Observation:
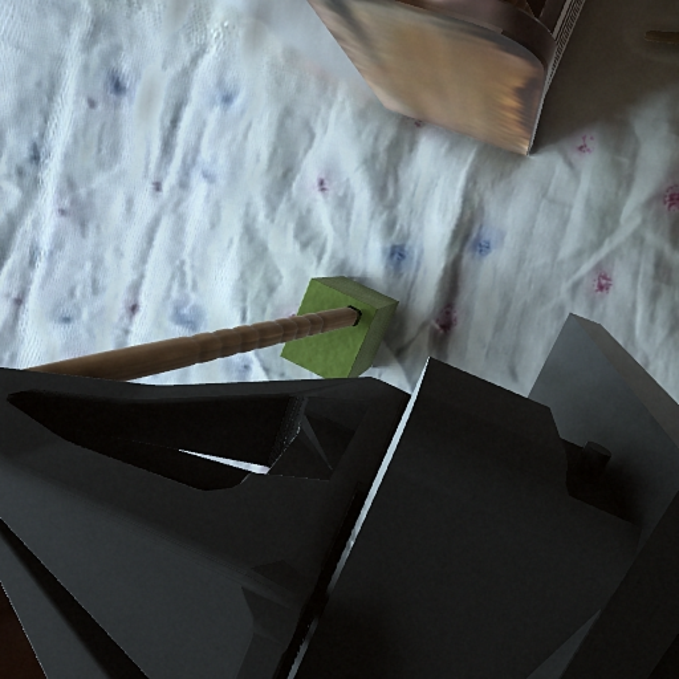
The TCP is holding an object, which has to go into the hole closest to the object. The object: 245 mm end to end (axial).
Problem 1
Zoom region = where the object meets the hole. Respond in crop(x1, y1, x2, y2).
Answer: crop(250, 250, 390, 390)
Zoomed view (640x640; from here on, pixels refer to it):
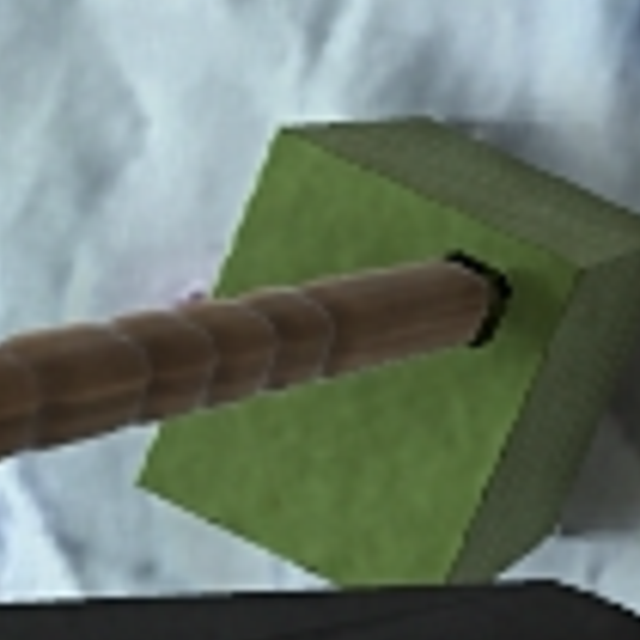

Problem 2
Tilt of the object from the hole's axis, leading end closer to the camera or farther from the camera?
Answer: Closer
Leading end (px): (453, 301)
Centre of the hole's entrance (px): (464, 299)
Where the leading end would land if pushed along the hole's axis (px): (463, 298)
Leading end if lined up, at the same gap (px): (454, 303)
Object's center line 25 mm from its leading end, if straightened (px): (374, 326)
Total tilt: 11.7 deg
